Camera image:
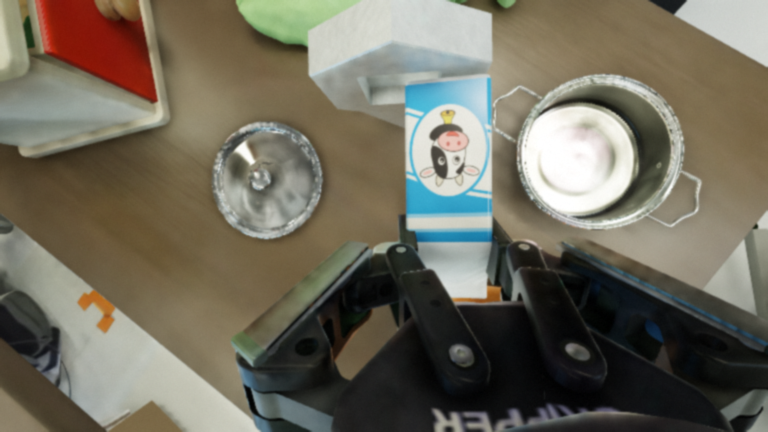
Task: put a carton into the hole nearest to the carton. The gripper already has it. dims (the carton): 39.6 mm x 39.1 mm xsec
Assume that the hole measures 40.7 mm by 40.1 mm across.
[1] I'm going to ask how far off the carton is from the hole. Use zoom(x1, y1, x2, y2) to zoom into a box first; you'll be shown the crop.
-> zoom(290, 0, 600, 310)
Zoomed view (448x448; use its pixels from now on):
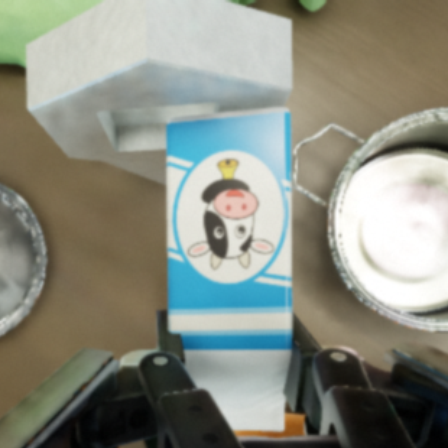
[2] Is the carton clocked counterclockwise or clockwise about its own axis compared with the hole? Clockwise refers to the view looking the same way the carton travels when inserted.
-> Counterclockwise
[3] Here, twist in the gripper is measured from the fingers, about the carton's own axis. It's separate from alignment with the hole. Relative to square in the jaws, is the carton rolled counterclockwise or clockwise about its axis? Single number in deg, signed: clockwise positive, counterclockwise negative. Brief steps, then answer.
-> Across its leading end, its midline runs from [172, 137] to [282, 128]
Square in the fingers, that would run from [172, 133] to [280, 131]
So it's rolled about 10° counterclockwise
Answer: -10
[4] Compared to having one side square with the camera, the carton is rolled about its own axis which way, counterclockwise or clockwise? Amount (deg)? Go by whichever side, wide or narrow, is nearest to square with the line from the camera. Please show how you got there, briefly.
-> Across its leading end, its midline runs from [172, 137] to [282, 128]
Square to the camera, that would run from [172, 137] to [282, 128]
So it's rolled about 0°
Answer: 0°
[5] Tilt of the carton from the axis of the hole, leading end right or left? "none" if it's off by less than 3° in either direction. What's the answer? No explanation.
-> none
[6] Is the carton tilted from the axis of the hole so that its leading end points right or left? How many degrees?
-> 0°
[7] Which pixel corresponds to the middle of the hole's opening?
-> [160, 130]
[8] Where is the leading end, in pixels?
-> [226, 132]
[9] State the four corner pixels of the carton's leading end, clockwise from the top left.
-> [165, 115], [290, 103], [276, 147], [178, 155]
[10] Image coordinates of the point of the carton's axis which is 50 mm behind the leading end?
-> [227, 272]
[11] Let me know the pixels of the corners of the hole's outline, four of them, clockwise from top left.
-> [94, 111], [219, 102], [214, 146], [115, 152]
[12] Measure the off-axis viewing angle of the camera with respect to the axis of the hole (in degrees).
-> 69°
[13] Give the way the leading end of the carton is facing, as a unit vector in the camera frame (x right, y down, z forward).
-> [-0.01, -1.00, 0.00]
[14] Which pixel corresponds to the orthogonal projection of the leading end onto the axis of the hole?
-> [160, 138]
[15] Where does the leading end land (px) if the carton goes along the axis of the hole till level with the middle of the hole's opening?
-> [226, 125]
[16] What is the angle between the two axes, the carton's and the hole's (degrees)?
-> 1°
